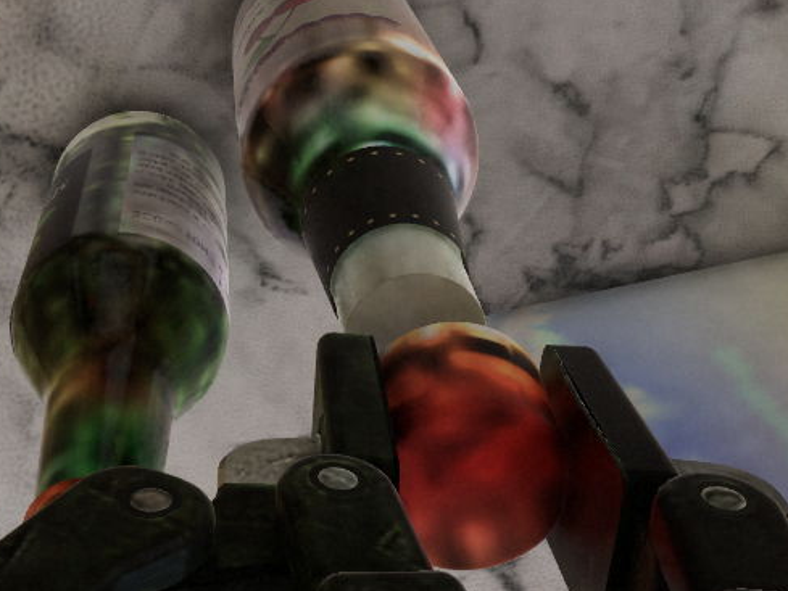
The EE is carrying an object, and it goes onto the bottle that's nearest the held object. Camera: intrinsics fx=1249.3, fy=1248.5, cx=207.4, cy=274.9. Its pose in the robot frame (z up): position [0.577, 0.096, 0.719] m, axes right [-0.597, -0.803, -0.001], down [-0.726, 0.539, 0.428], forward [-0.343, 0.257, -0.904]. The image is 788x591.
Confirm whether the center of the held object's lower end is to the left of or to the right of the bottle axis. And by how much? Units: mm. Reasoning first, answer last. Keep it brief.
Leading end at (449, 403), bottle at (415, 337)
Gap along the axis ≈ 20.0 mm
Pushed straight on, it lands at (426, 333)
Its miss has a component of 11.4 px to the right
Scale that way ≈ 6.8 px/mm
Offset = 11.4 / 6.8 = 1.7 mm
So: 1.7 mm right

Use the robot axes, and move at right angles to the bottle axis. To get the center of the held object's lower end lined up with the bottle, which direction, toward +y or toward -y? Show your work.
Move to the right ≈ -1.7 mm, along [-0.29, -0.96, 0.00]
Move away from the viewer ≈ 0.1 mm, along [-0.96, 0.29, 0.00]
y: -1.7 × -0.96 + 0.1 × 0.29 = 1.7 mm
So: +y

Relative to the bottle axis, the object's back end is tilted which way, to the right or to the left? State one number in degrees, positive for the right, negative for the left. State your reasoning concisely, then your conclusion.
Leading end at (449, 403)
10 mm back along its center line: (460, 443)
If it were straight, that would be at (463, 444)
The difference has a component of 2.7 px to the left
At about 7.98 px/mm, that's 2.7 / 7.98 = 0.3 mm
Its back end leans asin(0.3 / 10) = 2° that way, so its leading end points to the right
So: -2

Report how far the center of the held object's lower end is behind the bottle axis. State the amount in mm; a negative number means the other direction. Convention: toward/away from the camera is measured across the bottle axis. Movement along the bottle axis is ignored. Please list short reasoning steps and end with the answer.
Leading end at (449, 403), bottle at (415, 337)
Gap along the axis ≈ 20.0 mm
Pushed straight on, it lands at (426, 333)
Its miss has a component of 0.7 px toward the viewer
Scale that way ≈ 5.87 px/mm
Offset = 0.7 / 5.87 = 0.1 mm
So: -0.1

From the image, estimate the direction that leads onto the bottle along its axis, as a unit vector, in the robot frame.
[0.00, 0.00, -1.00]

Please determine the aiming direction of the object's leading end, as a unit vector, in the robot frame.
[-0.04, -0.02, -1.00]
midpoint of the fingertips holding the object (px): (446, 404)
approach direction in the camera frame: [0.00, -0.43, 0.90]
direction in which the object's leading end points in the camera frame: [0.04, -0.41, 0.91]
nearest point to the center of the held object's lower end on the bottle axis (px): (437, 408)
